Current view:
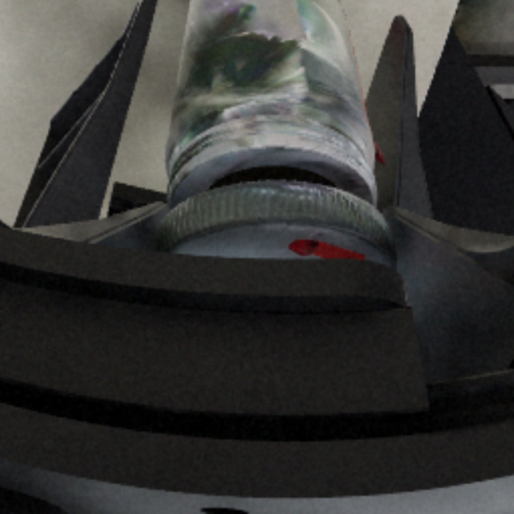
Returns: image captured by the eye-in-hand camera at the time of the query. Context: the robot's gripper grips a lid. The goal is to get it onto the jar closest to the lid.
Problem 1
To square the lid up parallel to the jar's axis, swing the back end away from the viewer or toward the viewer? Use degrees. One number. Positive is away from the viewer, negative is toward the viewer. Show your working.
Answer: If it were straight, the lid would be seen about 53° from end-on
It's seen about 55° from end-on
Its back end leans 55 - 53 = 2° away from the viewer, so its leading end points toward the viewer
So: -2
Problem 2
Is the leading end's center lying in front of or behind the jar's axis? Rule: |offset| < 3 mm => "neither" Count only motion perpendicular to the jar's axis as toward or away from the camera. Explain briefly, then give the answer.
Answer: Leading end at [273, 249], jar at [272, 215]
Gap along the axis ≈ 3.0 mm
Pushed straight on, it lands at [272, 240]
Its miss has a component of 24.9 px away from the viewer
Scale that way ≈ 2.61 px/mm
Offset = 24.9 / 2.61 = 9.5 mm
So: Behind
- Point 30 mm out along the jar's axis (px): [278, 325]
